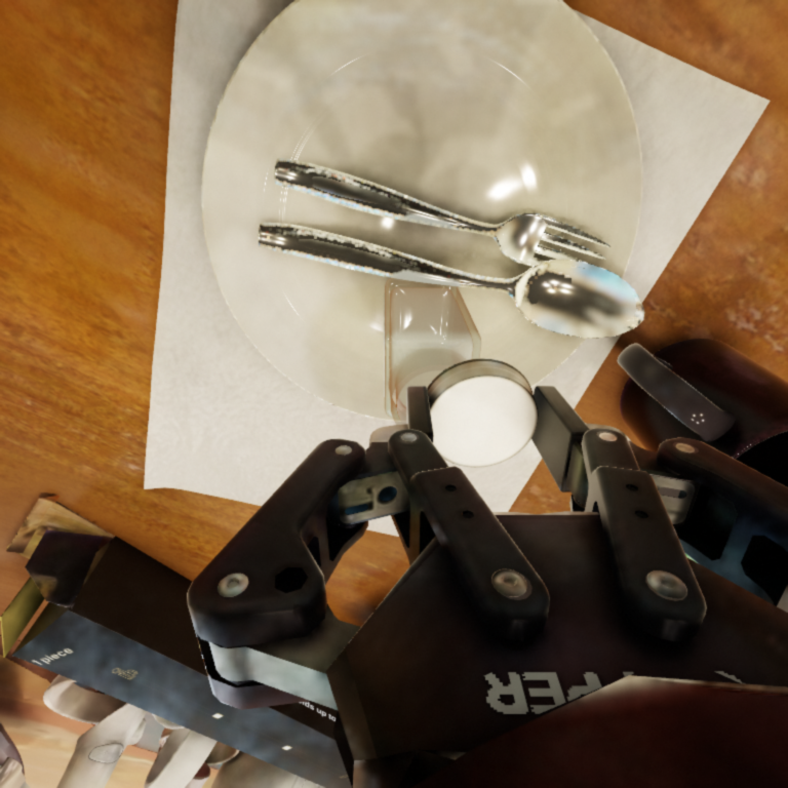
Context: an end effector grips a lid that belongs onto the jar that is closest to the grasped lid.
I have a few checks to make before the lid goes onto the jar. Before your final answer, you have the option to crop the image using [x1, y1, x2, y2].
[290, 240, 610, 560]
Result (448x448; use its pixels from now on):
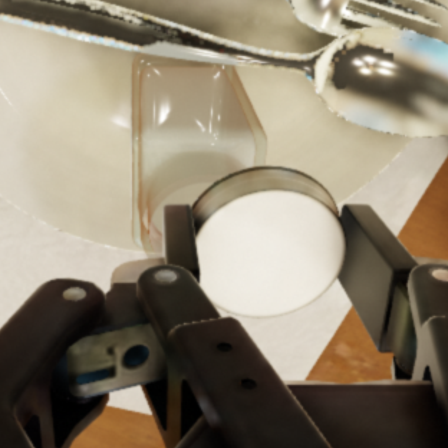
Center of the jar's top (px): (204, 231)
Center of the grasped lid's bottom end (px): (260, 235)
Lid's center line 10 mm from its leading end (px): (266, 255)
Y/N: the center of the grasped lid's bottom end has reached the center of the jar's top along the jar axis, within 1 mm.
No
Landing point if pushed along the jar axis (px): (256, 223)
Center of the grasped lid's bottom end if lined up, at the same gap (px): (206, 244)
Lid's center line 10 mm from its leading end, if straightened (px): (266, 255)
